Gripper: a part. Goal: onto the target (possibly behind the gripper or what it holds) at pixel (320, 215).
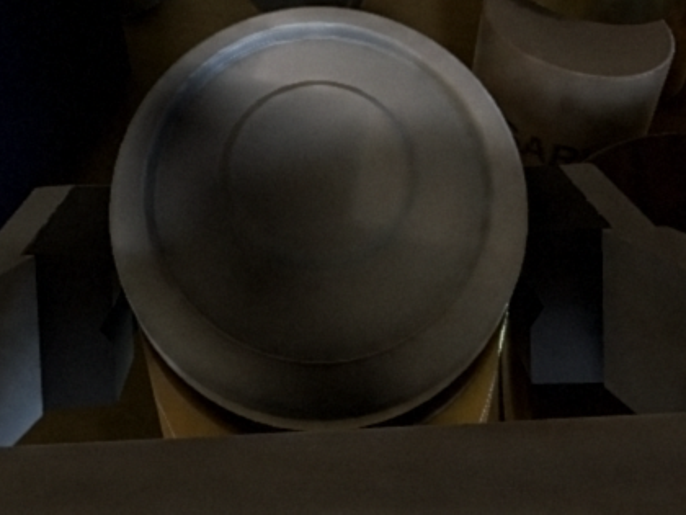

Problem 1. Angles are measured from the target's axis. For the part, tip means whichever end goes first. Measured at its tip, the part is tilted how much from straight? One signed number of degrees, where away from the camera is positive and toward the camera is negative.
+11°
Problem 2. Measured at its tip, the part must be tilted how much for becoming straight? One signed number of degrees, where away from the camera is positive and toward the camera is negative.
-11°
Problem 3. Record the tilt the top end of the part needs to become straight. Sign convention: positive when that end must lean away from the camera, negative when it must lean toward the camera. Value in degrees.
11°
